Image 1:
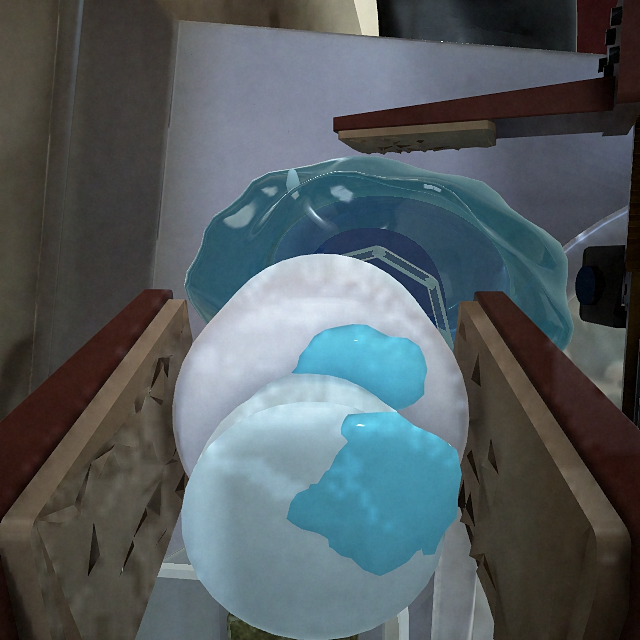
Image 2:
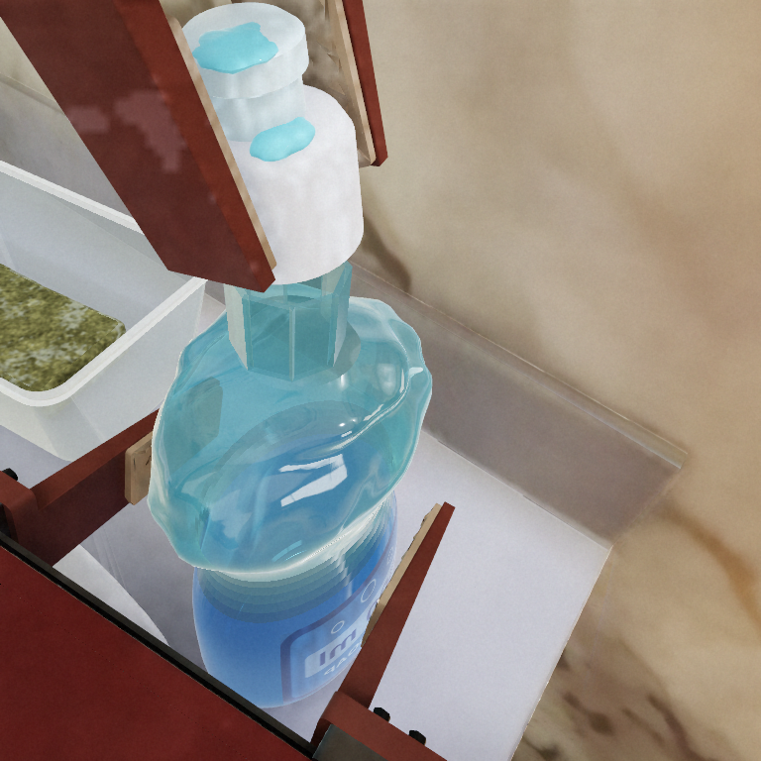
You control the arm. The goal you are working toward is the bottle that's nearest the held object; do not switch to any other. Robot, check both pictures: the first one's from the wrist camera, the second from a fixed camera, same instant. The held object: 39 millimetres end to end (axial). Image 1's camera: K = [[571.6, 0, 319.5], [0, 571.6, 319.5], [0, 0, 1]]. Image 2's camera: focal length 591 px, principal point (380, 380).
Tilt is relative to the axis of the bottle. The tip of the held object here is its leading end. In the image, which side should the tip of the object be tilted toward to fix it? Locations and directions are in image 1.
Right

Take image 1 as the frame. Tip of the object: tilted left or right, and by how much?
Left by 8°

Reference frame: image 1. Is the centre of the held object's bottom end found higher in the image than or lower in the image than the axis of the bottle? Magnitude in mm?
lower, 3.8 mm

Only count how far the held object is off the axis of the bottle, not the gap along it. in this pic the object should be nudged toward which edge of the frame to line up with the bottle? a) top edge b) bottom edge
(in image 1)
a

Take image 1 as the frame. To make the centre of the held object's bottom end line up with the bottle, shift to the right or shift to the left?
right

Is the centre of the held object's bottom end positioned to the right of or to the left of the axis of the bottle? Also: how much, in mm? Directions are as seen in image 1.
left, 5.1 mm

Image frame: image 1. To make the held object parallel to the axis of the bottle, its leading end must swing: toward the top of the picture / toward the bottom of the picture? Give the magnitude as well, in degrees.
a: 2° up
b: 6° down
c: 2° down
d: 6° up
b

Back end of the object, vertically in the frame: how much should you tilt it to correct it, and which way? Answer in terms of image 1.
6°, up
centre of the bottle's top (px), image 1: (362, 335)
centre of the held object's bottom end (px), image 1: (322, 366)
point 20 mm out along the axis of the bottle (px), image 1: (346, 361)
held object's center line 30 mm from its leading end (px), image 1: (317, 468)
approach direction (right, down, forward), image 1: [0.16, -0.11, 0.98]
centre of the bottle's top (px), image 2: (288, 267)
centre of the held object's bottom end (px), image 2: (286, 230)
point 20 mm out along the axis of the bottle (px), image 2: (288, 175)
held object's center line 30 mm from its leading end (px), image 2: (255, 80)
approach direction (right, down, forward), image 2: [-0.12, 0.65, 0.75]
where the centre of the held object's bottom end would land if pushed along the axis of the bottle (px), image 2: (286, 247)
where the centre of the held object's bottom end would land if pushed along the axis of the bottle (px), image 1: (327, 361)
